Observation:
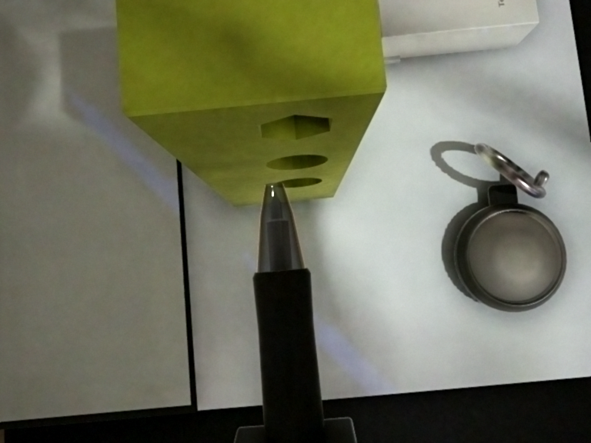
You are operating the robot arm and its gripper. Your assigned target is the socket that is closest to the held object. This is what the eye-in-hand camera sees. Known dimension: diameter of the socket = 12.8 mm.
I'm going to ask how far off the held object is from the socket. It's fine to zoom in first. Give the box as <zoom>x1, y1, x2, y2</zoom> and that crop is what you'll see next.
<zoom>130, 140, 410, 420</zoom>
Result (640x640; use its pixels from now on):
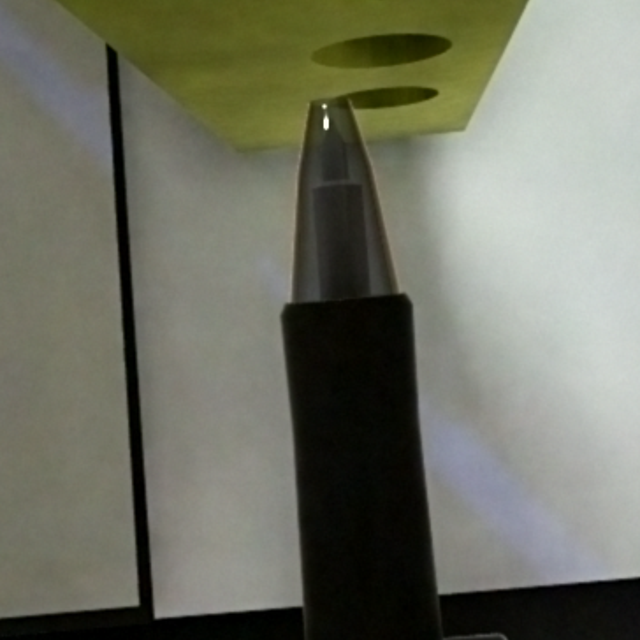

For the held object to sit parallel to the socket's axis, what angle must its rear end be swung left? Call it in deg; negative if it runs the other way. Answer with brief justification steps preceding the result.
Leading end at (329, 101)
30 mm back along its center line: (359, 454)
If it were straight, that would be at (361, 454)
The difference has a component of 2.5 px left
At about 11.96 px/mm, that's 2.5 / 11.96 = 0.2 mm
Its rear end leans asin(0.2 / 30) = 0° that way
Answer: 0

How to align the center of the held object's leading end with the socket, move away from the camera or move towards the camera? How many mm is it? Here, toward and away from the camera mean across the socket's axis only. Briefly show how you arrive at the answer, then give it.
Leading end at (329, 101), socket at (381, 52)
Gap along the axis ≈ 4.8 mm
Pushed straight in, it lands at (324, 47)
Its miss has a component of 9.9 px towards the camera
Scale that way ≈ 2.6 px/mm
Offset = 9.9 / 2.6 = 3.8 mm
Answer: 3.8 mm away

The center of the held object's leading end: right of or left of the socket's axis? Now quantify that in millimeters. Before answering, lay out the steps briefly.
Leading end at (329, 101), socket at (381, 52)
Gap along the axis ≈ 4.8 mm
Pushed straight in, it lands at (324, 47)
Its miss has a component of 56.1 px left
Scale that way ≈ 11.28 px/mm
Offset = 56.1 / 11.28 = 5.0 mm
Answer: 5.0 mm left
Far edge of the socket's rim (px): (381, 67)
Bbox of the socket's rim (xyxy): [310, 33, 452, 68]
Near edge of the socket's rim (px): (381, 34)
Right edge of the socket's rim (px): (452, 45)
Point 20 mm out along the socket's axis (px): (402, 272)
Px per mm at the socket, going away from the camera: 2.5
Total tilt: 1°
